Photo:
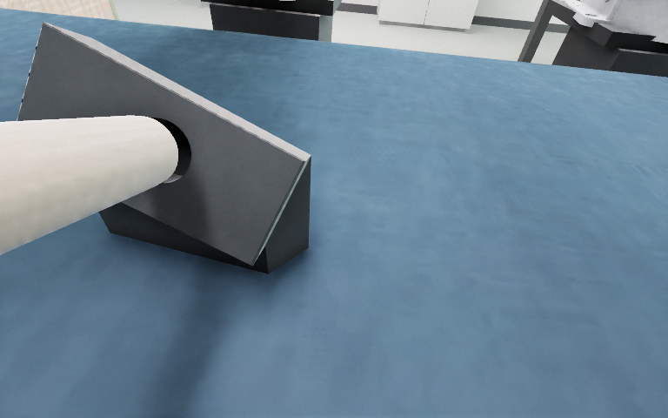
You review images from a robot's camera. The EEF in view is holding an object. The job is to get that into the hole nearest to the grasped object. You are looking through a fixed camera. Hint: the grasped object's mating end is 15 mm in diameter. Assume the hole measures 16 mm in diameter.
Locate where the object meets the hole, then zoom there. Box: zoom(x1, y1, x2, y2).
zoom(0, 0, 330, 330)
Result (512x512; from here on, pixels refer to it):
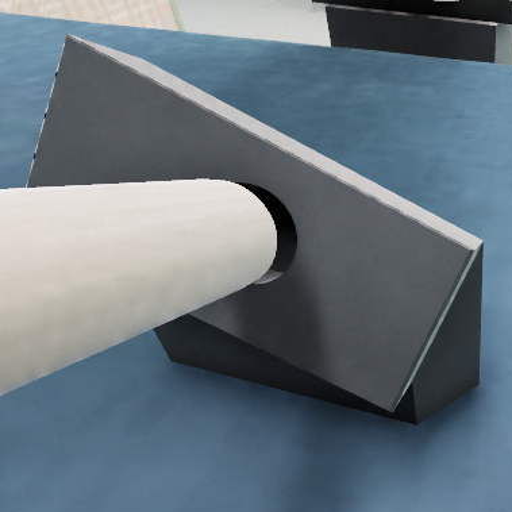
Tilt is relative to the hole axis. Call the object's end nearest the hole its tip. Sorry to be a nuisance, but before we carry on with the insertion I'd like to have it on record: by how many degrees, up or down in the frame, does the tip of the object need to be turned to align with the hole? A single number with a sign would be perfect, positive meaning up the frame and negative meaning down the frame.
-2°
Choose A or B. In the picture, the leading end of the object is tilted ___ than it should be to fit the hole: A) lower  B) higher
B
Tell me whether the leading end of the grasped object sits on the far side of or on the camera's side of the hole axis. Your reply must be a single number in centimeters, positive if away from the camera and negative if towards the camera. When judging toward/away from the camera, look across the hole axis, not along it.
-0.3
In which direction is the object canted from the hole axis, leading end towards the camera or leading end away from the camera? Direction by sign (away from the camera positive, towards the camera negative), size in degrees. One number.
-1
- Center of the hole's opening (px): [246, 234]
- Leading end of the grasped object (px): [233, 232]
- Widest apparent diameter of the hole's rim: 108 px
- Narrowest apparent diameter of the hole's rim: 93 px
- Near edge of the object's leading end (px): [280, 225]
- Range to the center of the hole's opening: 9.3 cm
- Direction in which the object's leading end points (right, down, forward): [0.04, -0.29, 0.96]
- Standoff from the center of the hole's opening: 0.9 cm
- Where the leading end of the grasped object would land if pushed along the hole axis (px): [265, 228]
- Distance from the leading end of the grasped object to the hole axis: 0.3 cm
